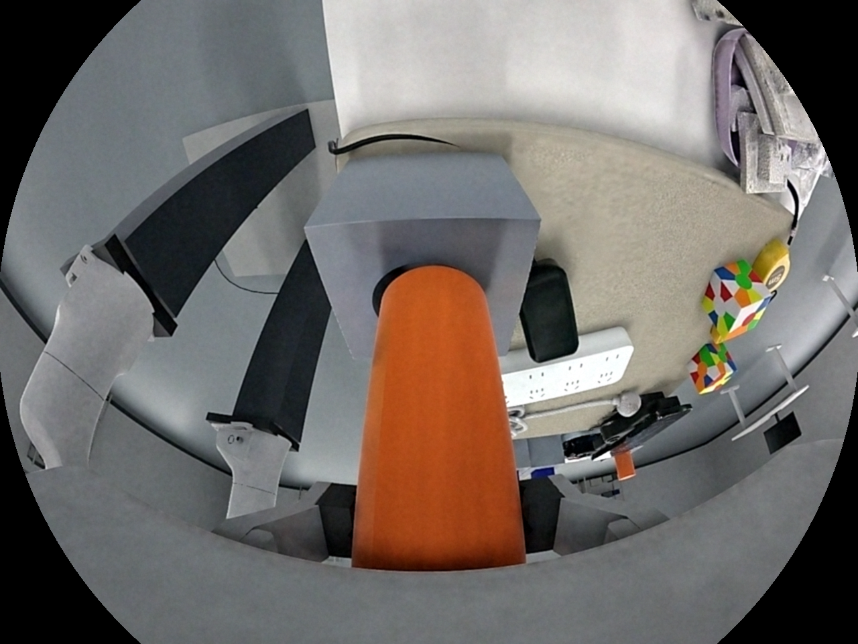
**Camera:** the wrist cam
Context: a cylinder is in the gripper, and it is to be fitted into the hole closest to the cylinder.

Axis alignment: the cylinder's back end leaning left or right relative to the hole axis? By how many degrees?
0°
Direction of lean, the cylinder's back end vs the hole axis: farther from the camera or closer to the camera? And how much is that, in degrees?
Closer, 4°
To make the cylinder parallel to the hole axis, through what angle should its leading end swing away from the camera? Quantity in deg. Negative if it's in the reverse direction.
-4
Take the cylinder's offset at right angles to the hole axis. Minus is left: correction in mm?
-3.5 mm
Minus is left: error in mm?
3.5 mm
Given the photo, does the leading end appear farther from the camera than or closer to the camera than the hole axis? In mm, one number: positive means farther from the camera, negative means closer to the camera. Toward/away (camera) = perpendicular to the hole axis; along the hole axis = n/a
-4.4
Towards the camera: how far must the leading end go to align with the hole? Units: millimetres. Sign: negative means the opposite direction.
-4.4
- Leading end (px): (434, 308)
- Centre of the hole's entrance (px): (425, 304)
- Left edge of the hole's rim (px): (372, 305)
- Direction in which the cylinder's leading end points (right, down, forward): [0.00, -0.71, 0.70]
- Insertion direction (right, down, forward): [-0.01, -0.76, 0.66]
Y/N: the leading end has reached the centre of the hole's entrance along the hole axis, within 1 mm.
No
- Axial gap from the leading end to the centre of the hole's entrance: 6.7 mm
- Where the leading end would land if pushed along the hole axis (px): (433, 297)
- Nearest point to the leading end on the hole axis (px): (425, 315)
